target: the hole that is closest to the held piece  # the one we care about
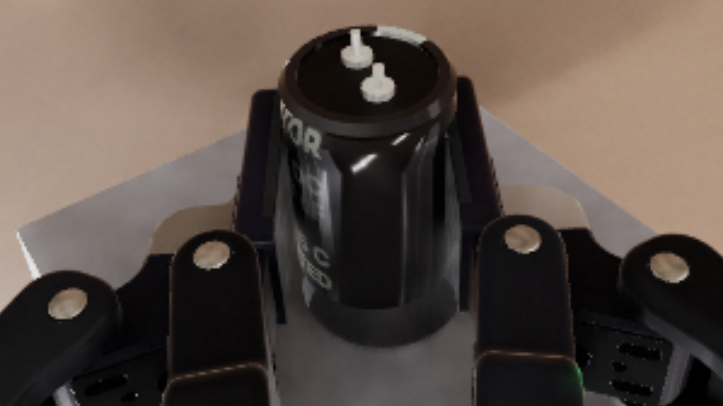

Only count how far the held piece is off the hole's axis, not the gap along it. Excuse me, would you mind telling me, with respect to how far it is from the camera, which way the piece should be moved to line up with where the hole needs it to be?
Nearer the camera
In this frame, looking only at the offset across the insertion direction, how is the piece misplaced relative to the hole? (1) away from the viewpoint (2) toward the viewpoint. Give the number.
1
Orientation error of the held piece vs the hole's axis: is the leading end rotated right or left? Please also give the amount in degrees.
1 deg right
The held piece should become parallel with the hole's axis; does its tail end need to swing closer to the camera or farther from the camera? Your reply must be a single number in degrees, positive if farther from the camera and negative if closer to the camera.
+1
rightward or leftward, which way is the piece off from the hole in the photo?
leftward
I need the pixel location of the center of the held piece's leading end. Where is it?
x=375, y=250
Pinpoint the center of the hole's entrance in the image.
x=383, y=279
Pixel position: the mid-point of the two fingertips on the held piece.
x=364, y=119
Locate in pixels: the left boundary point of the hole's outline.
x=303, y=282
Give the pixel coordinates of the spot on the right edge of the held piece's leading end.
x=452, y=247
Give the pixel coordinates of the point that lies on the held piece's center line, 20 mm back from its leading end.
x=372, y=175
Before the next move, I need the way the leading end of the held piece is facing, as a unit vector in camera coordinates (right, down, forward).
[0.02, 0.82, 0.58]
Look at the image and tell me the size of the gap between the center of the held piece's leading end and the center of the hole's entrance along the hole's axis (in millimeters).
2.6
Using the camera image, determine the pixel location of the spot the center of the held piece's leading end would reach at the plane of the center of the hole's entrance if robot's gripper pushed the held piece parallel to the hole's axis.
x=375, y=259
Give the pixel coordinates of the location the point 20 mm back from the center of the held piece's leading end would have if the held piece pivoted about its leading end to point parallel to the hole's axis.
x=373, y=174
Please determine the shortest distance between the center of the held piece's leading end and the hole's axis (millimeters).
5.5
